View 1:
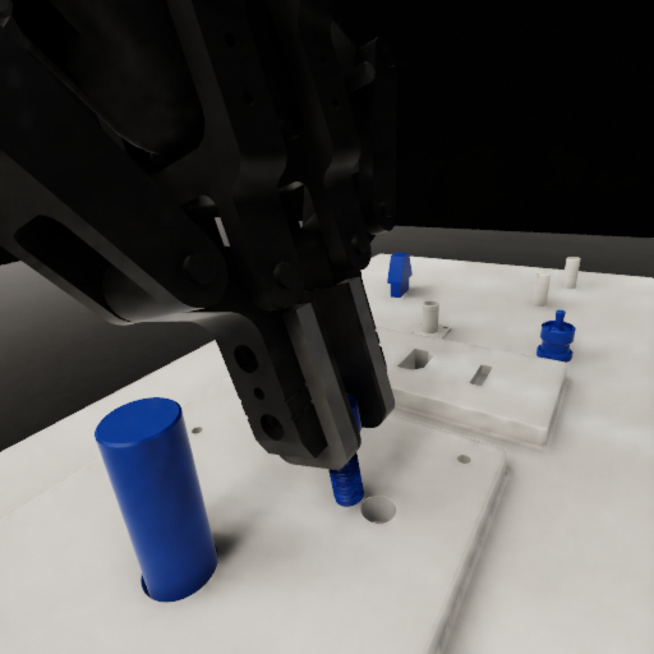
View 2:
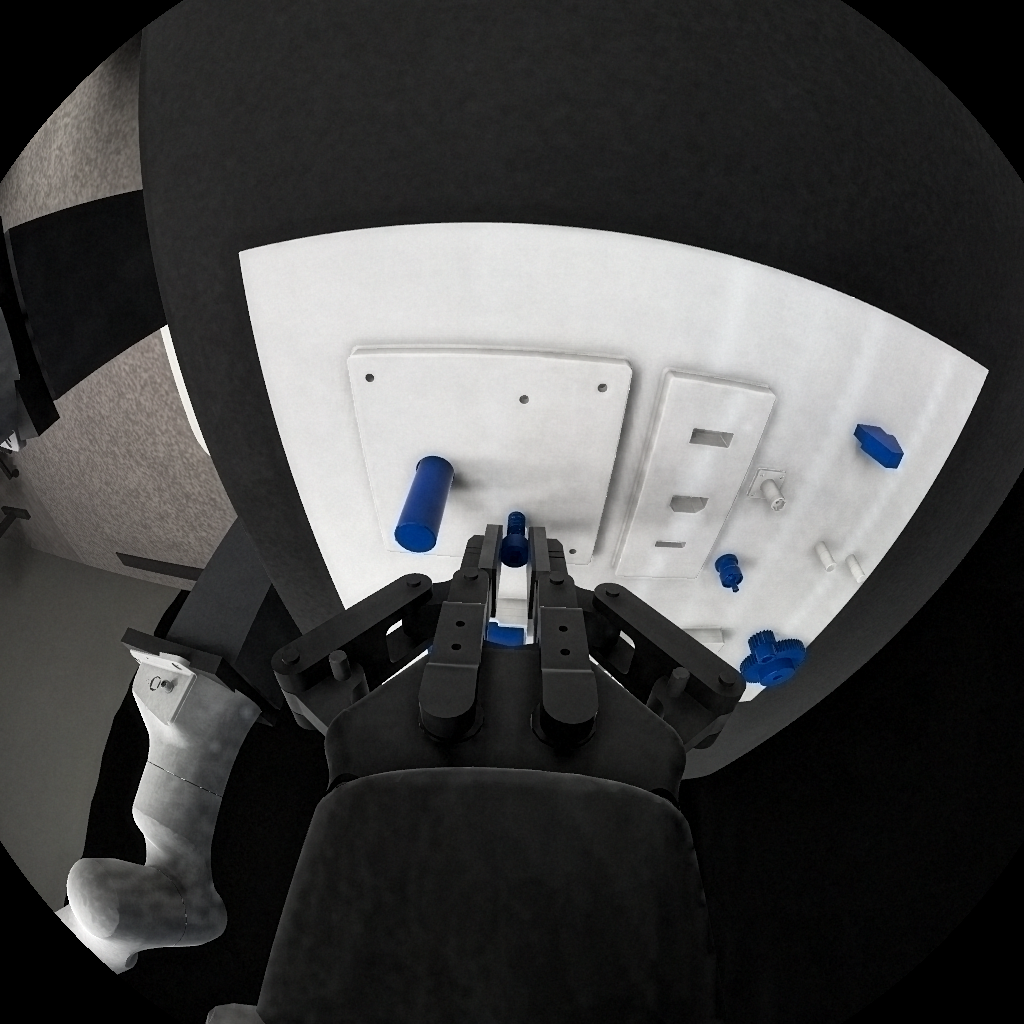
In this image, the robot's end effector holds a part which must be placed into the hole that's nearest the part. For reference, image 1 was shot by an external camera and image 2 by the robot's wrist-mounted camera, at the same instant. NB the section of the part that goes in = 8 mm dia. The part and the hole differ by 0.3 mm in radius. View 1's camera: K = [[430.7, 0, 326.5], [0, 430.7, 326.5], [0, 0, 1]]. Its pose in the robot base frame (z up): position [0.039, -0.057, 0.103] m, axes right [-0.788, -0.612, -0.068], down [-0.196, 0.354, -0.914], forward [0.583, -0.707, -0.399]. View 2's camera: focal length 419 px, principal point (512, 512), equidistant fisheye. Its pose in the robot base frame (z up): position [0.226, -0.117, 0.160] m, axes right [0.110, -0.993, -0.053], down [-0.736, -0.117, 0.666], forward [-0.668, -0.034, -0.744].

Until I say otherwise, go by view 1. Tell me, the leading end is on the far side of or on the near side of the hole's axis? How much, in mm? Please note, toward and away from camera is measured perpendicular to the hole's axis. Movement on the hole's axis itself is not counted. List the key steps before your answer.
View 1: leading end at (349, 495), hole at (378, 508)
View 2: leading end at (516, 518), hole at (517, 529)
Let g be the gap along the axis, d the offset away from view 1's camera, and s the offset to the right in view 1
s ≈ -7.5 mm
In view 1 it looks 3.1 mm out along the axis: 0.69 g + 0.73 d + 0.03 s = 3.1
In view 2 it looks -5.5 mm out along the axis: 0.7 g - 0.37 d + 0.61 s = -5.5
Solving: g = 0.7 mm, d = 3.9 mm
Answer: Far side, 3.9 mm
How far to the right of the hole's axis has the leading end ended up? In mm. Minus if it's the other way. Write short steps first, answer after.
Leading end at (349, 495), hole at (378, 508)
Gap along the axis ≈ 0.7 mm
Pushed straight in, it lands at (349, 497)
Its miss has a component of 28.5 px left
Scale that way ≈ 3.79 px/mm
Offset = 28.5 / 3.79 = 7.5 mm
Answer: -7.5
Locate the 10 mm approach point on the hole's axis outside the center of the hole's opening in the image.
(377, 478)
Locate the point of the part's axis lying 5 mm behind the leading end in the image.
(346, 480)
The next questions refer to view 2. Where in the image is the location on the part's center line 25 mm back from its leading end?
(514, 552)
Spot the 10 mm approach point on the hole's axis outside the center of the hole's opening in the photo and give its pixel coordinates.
(516, 544)
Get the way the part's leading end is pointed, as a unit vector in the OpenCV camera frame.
[0.05, -0.57, 0.82]
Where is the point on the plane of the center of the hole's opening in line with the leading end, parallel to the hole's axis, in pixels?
(517, 517)
